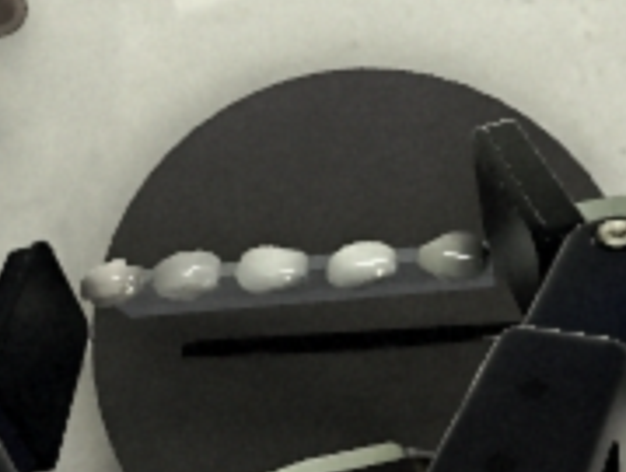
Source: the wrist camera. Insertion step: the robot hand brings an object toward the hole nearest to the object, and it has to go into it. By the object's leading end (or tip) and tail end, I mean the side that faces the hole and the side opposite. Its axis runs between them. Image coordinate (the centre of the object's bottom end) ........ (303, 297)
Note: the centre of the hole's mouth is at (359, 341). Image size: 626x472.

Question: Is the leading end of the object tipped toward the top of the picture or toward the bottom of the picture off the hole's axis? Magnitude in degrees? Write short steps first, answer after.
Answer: Leading end at (303, 297)
30 mm back along its center line: (269, 270)
If it were straight, that would be at (292, 292)
The difference has a component of 22.4 px toward the top of the picture
At about 5.9 px/mm, that's 22.4 / 5.9 = 3.8 mm
Its tail end leans asin(3.8 / 30) = 7° that way, so its leading end points toward the bottom of the picture
Answer: 7° down
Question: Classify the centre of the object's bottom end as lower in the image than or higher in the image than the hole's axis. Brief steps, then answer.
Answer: Leading end at (303, 297), hole at (359, 341)
Gap along the axis ≈ 6.6 mm
Pushed straight in, it lands at (305, 298)
Its miss has a component of 42.3 px toward the top of the picture
Scale that way ≈ 4.7 px/mm
Offset = 42.3 / 4.7 = 9.0 mm
Answer: Higher
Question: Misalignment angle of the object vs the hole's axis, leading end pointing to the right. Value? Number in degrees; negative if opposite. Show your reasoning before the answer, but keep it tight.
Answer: Leading end at (303, 297)
30 mm back along its center line: (269, 270)
If it were straight, that would be at (292, 292)
The difference has a component of 23.3 px to the left
At about 5.89 px/mm, that's 23.3 / 5.89 = 4.0 mm
Its tail end leans asin(4.0 / 30) = 8° that way, so its leading end points to the right
Answer: 8
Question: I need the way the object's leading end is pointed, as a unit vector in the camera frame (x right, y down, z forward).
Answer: [0.24, 0.17, 0.96]
